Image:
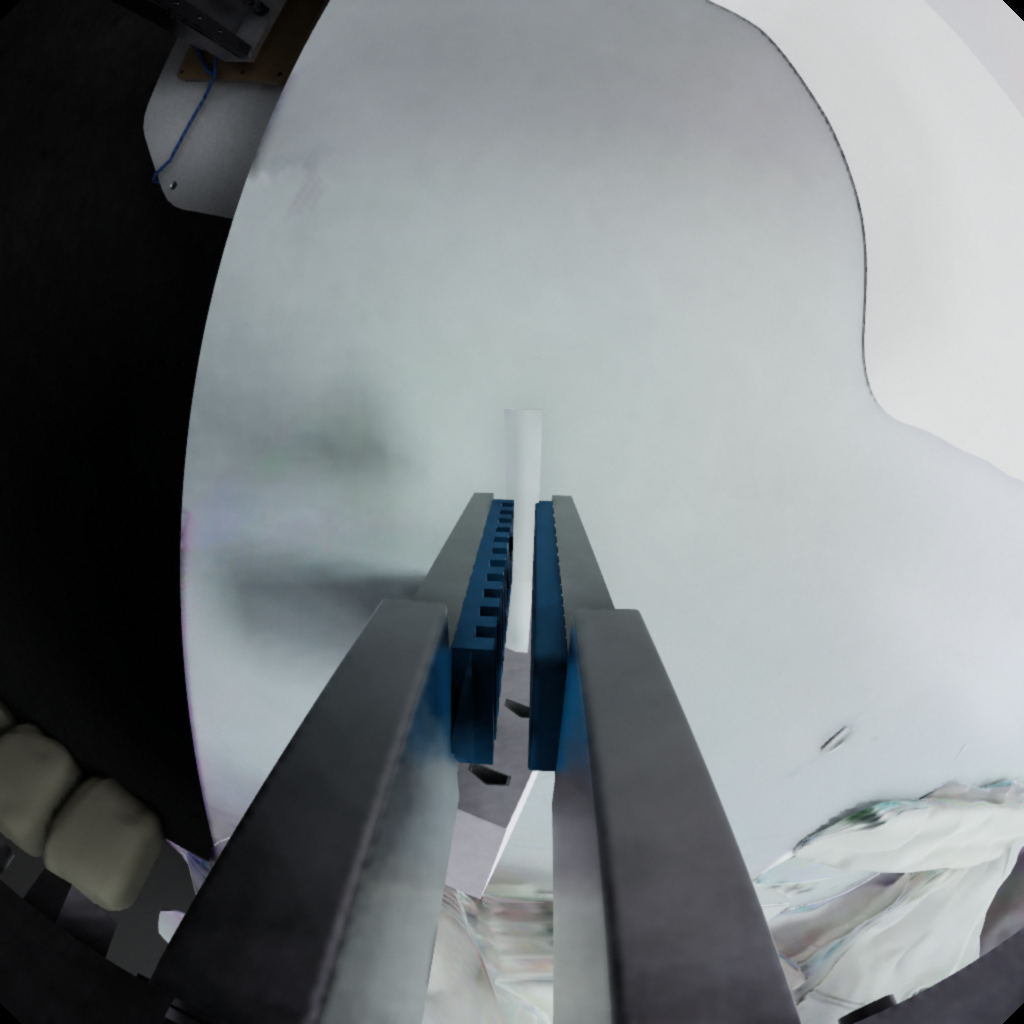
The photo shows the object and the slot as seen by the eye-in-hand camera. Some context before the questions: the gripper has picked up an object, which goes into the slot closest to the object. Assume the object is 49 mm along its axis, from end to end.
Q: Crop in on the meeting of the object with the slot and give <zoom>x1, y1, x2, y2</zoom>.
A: <zoom>390, 460, 660, 730</zoom>
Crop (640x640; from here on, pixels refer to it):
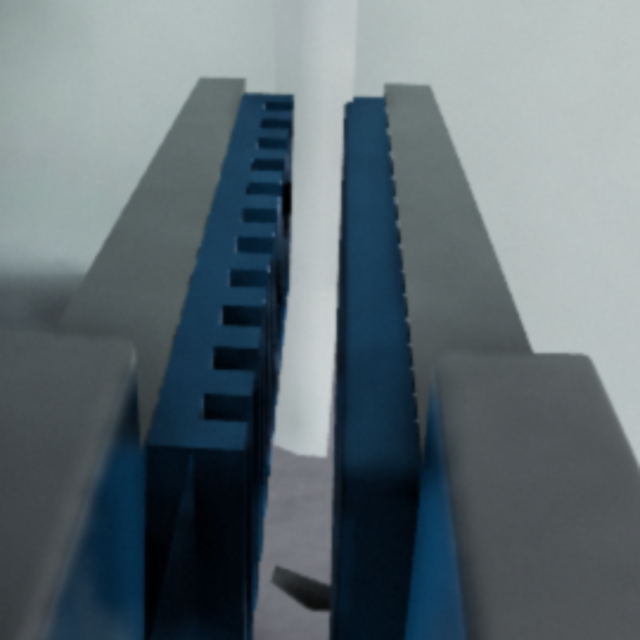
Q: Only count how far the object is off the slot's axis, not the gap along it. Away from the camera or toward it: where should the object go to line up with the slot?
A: Toward it
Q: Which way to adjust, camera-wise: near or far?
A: Near.
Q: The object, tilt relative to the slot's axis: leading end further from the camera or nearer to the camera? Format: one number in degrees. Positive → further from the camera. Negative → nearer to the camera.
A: -4
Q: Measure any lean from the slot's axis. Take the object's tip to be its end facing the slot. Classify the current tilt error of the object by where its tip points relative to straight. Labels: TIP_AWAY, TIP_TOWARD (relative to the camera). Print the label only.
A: TIP_TOWARD
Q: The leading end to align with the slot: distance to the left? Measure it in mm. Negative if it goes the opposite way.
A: -4.4
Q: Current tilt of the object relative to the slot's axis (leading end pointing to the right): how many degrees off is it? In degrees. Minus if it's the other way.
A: 10
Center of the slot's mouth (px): (312, 594)
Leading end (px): (299, 450)
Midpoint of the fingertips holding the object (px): (311, 187)
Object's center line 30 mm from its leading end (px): (307, 123)
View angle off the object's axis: 55°
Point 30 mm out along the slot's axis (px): (380, 342)
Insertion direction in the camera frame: [-0.17, 0.90, 0.41]
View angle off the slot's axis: 43°
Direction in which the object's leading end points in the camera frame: [-0.02, 0.94, 0.33]
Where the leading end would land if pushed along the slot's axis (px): (270, 573)
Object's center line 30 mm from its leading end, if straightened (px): (369, 142)
